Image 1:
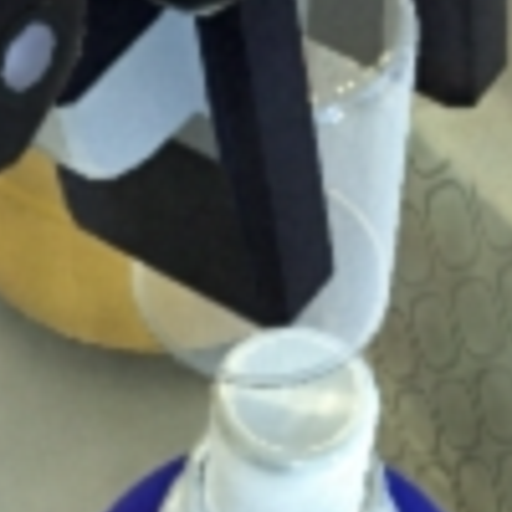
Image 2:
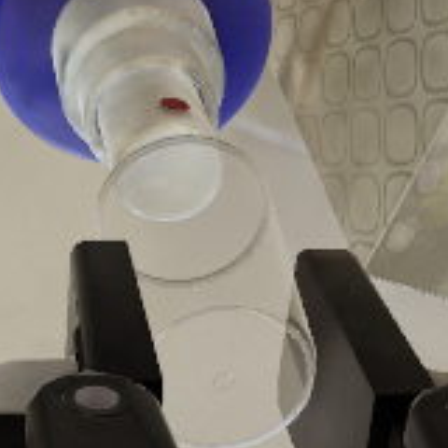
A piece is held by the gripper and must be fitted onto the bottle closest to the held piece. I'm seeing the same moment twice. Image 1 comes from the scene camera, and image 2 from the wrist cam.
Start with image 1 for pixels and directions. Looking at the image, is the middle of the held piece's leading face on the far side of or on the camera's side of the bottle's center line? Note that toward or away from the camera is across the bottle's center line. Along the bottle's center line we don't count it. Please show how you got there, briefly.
Image 1: leading end at x=260, y=275, bottle at x=294, y=392
Image 2: leading end at x=182, y=212, bottle at x=169, y=175
Let g be the gap along the axis, d the offset away from image 1's camera, and s the offset to the right in image 1
s ≈ -3.6 mm
In image 1 it looks 10.2 mm out along the axis: 0.51 g + 0.86 d + 0.02 s = 10.2
In image 2 it looks 5.2 mm out along the axis: 0.47 g - 0.22 d + 0.85 s = 5.2
Solving: g = 18.1 mm, d = 1.2 mm
Final answer: far side
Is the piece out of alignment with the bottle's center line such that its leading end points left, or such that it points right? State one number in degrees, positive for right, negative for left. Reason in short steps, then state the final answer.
Leading end at x=260, y=275
10 mm back along its center line: x=265, y=212
If it were straight, that would be at x=262, y=209
The difference has a component of 2.7 px right
At about 11.76 px/mm, that's 2.7 / 11.76 = 0.2 mm
Its rear end leans asin(0.2 / 10) = 1° that way, so its leading end points left
Final answer: -1
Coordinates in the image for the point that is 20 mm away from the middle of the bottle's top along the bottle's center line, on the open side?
x=301, y=276
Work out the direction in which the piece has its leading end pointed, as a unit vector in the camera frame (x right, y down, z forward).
[0.15, 0.50, 0.85]
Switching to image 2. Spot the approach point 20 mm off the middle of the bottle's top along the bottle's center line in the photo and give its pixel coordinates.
x=188, y=244
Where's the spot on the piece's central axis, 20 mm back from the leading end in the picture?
x=202, y=296
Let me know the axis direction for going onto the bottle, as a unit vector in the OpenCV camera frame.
[-0.03, -0.50, 0.86]
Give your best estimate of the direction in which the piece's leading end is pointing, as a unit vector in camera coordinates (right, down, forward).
[-0.02, -0.53, 0.85]
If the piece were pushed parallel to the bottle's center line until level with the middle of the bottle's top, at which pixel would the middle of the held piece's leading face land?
x=165, y=152
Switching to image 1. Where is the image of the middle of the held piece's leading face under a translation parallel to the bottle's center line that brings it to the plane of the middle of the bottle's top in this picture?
x=257, y=379
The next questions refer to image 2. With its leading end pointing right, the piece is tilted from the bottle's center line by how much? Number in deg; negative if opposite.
1
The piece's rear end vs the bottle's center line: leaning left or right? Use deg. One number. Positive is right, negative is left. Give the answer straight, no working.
-1
